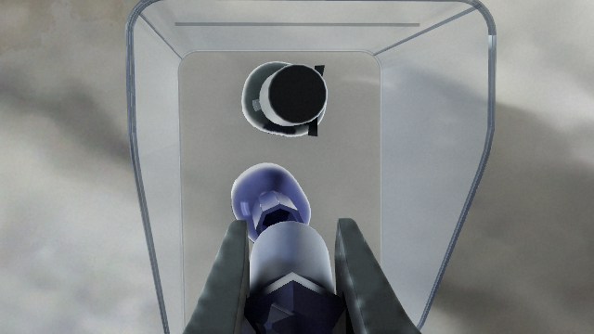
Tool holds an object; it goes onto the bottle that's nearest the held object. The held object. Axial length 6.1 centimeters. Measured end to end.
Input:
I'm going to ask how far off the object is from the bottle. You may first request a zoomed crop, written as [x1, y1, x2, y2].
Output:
[190, 164, 360, 334]
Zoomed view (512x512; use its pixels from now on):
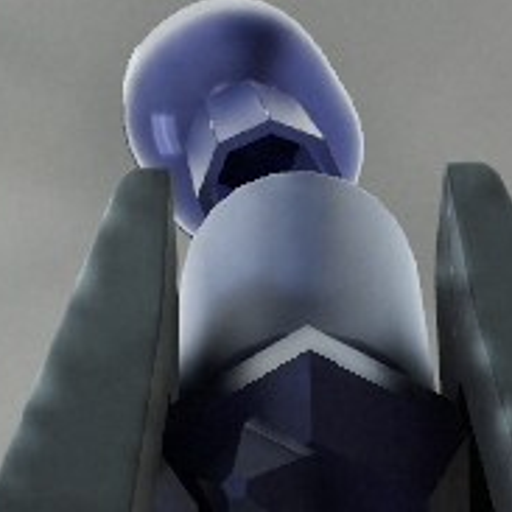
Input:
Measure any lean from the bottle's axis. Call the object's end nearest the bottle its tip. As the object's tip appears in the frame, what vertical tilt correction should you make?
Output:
Tip tilted down
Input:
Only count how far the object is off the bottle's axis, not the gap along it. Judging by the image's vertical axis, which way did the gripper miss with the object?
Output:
Down
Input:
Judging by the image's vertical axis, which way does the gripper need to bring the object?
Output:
Up
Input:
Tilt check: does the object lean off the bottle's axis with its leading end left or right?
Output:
right
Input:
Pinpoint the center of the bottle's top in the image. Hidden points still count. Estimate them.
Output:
(272, 194)
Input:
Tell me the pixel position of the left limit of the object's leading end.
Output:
(182, 282)
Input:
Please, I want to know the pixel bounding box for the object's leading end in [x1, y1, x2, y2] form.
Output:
[183, 170, 414, 392]
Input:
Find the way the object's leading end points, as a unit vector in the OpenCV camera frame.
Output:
[-0.03, -0.17, 0.99]
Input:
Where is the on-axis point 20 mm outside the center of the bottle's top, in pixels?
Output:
(286, 230)
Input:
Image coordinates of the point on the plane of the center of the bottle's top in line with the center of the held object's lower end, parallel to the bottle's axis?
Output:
(272, 211)
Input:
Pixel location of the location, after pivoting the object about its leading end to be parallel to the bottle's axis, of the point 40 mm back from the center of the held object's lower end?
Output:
(347, 410)
